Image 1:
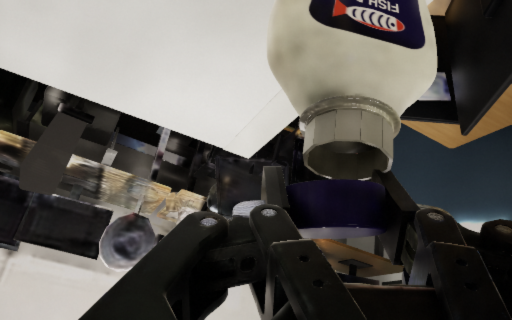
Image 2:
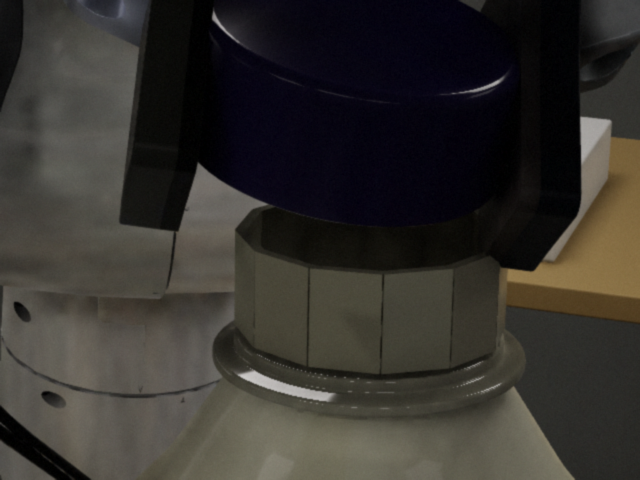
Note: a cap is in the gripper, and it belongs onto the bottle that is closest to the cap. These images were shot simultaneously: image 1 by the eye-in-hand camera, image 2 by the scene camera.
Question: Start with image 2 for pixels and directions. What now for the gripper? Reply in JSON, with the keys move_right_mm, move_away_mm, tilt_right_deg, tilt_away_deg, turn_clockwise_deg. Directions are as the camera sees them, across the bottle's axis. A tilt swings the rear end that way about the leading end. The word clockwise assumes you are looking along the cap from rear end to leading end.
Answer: {"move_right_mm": 4.6, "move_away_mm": 4.3, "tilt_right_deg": -9, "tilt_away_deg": 10, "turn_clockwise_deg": 0}
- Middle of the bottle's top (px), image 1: (346,162)
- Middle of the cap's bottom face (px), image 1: (330,190)
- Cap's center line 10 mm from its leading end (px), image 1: (331,215)
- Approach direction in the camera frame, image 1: [0.15, -0.88, 0.46]
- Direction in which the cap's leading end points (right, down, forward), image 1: [0.02, -0.96, 0.29]
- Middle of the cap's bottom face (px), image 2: (339,151)
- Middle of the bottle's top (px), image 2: (373,229)
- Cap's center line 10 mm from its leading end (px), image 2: (353,79)
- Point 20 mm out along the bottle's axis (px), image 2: (377,78)
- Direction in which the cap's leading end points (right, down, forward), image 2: [-0.17, 0.87, 0.47]
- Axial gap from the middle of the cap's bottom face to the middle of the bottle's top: 11 mm
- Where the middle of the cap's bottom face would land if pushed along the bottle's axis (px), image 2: (337,238)
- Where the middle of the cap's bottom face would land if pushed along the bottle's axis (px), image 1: (332,164)
